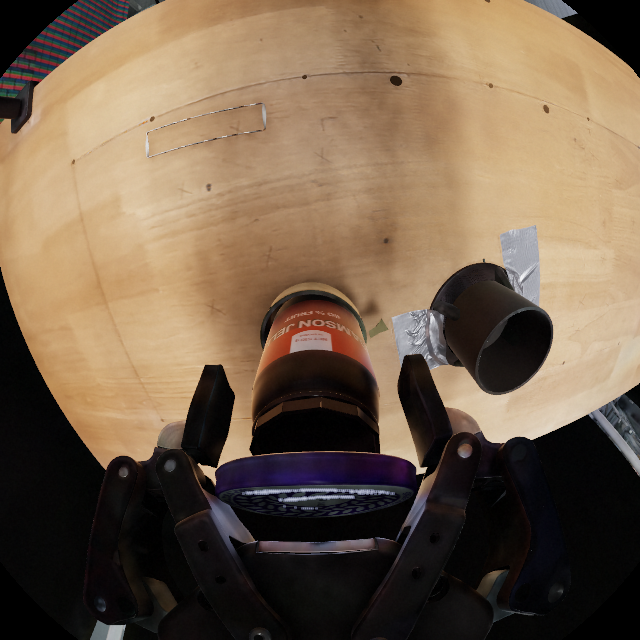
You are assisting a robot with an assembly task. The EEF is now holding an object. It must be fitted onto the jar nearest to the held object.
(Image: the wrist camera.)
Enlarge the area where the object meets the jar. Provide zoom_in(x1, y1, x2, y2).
zoom_in(120, 230, 490, 600)
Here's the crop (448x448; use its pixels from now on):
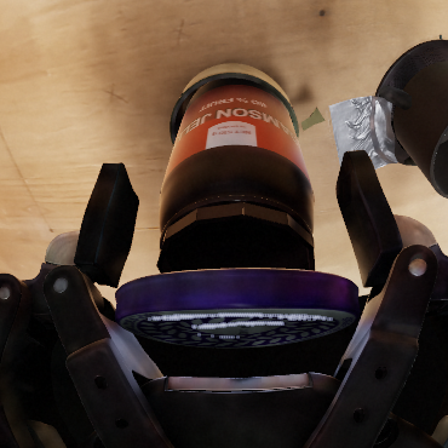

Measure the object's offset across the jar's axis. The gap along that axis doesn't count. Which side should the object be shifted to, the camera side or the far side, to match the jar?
The far side, 19.0 mm.

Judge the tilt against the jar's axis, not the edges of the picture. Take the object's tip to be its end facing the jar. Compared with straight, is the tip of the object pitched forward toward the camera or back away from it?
The tip is pitched forward toward the camera.

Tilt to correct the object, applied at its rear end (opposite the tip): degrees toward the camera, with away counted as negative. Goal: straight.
18°

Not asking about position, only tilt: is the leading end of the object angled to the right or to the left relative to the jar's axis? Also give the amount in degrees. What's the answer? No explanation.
left, 1°

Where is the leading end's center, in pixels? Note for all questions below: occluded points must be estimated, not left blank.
[237, 307]

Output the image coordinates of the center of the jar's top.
[237, 272]

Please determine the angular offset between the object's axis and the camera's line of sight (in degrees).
76°

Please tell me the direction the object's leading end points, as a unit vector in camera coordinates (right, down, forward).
[-0.03, -0.67, 0.74]

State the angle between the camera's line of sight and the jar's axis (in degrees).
52°

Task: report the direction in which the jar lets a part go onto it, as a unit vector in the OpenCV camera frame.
[-0.01, -0.41, 0.91]

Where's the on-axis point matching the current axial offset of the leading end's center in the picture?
[237, 337]

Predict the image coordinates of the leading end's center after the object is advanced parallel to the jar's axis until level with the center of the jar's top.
[237, 238]
